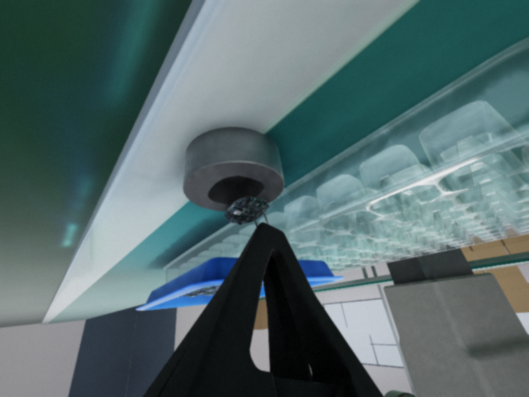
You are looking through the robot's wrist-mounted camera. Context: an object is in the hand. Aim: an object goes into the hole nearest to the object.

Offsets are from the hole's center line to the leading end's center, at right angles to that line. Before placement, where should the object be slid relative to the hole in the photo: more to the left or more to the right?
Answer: It should be slid more to the left.
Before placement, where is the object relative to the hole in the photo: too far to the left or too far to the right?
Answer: It's too far to the right.
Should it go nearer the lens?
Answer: Yes
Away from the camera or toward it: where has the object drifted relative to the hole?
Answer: Away from it
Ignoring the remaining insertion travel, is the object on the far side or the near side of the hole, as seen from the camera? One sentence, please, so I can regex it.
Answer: It is on the far side.
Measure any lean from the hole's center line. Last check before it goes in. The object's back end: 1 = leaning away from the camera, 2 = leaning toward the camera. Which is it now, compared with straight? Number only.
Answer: 2
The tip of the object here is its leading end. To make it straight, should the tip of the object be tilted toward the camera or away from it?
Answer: The tip should be tilted 8° toward the camera.
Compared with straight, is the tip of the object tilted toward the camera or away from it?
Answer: The tip is tilted 8° away from the camera.
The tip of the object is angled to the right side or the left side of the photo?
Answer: It is angled to the left side.
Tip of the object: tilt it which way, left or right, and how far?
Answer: 5° to the right
